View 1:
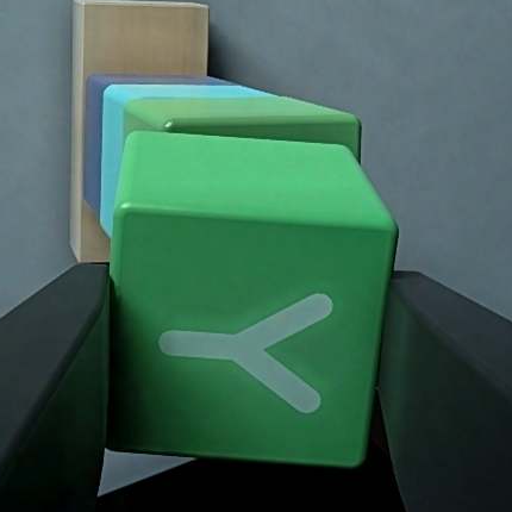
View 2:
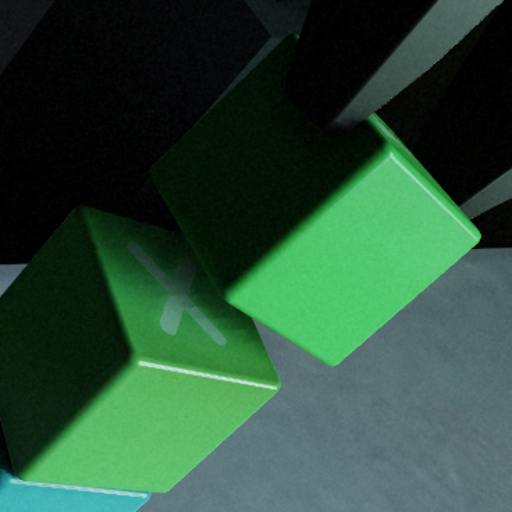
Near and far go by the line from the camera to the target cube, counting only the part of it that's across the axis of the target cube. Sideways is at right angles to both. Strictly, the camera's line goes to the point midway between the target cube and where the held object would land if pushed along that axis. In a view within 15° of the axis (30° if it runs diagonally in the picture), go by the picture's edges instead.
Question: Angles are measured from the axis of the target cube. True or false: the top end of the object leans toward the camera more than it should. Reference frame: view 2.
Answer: False

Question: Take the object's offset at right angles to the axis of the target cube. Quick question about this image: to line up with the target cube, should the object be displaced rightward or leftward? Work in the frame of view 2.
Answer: It should be displaced leftward.

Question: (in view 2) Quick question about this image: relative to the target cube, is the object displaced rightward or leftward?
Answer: It's displaced rightward.

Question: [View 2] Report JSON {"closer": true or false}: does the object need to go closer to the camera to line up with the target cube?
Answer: {"closer": true}

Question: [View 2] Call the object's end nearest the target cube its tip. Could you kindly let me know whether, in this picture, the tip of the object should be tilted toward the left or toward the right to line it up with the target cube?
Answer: The tip should be tilted toward the right.

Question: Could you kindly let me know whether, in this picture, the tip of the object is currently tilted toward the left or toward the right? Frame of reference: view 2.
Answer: The tip is tilted toward the left.
